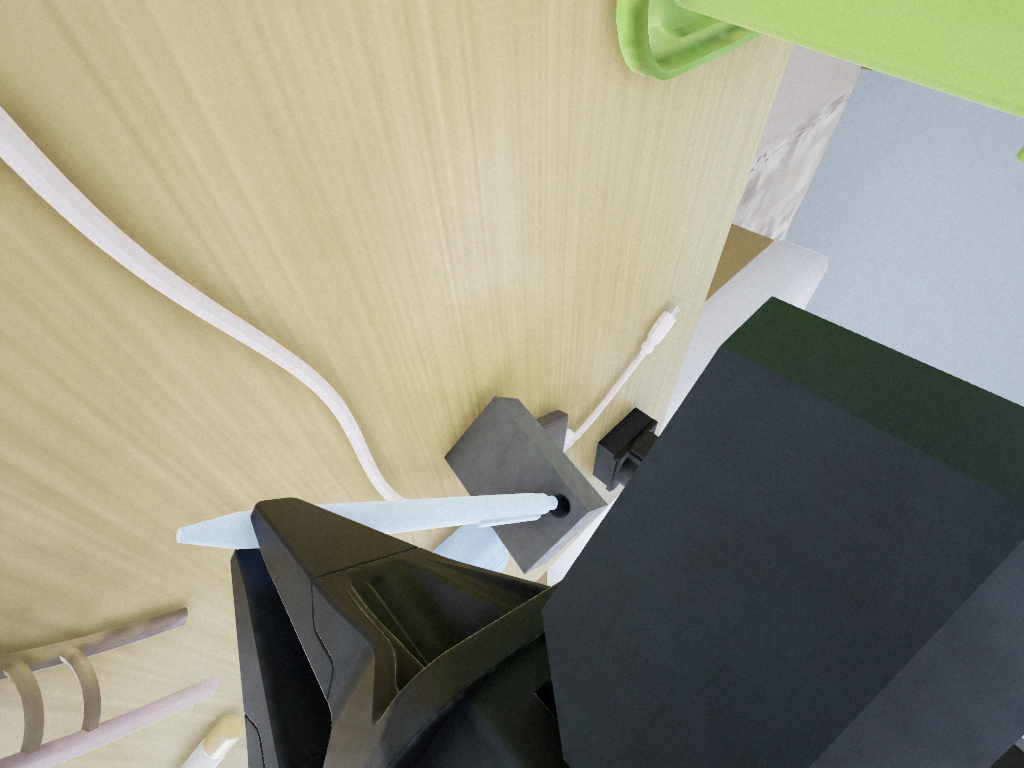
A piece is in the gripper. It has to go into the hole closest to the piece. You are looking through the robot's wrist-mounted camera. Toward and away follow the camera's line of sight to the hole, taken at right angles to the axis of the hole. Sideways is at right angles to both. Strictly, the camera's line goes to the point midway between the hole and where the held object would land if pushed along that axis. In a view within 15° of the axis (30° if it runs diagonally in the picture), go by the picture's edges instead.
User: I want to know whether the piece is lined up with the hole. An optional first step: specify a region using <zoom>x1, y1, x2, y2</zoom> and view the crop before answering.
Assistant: <zoom>500, 450, 600, 550</zoom>
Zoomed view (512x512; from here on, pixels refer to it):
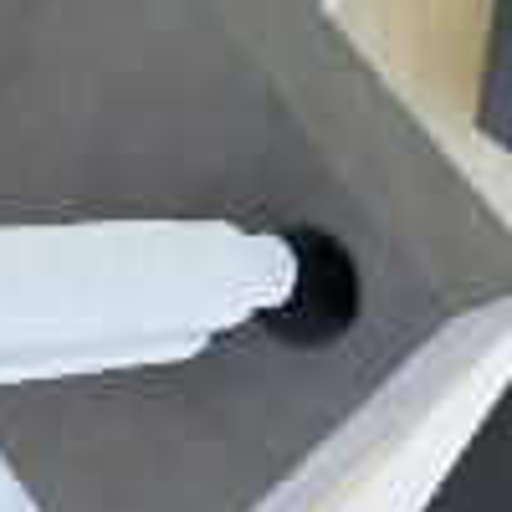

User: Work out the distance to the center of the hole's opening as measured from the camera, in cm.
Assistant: 22.2 cm

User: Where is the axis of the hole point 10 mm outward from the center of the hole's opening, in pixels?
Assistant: (251,302)

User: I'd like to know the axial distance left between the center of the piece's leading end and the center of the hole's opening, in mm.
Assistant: 2

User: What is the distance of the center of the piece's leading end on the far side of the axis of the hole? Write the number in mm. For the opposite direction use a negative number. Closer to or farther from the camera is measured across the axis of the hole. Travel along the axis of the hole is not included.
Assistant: 2

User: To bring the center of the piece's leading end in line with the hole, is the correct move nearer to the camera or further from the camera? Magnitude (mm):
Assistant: 2 mm nearer

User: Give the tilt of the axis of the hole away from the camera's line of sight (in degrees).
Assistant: 28

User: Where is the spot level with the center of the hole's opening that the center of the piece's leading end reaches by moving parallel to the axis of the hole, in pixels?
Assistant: (273,268)

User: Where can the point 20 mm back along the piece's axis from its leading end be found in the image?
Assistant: (137,281)

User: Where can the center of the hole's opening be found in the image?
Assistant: (302,286)

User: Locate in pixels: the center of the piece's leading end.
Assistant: (266,270)

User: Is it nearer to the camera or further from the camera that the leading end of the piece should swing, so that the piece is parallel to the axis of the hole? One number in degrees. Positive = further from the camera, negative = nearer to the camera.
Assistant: 4

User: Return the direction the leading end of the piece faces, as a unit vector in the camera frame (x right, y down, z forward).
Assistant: [0.61, 0.15, 0.78]
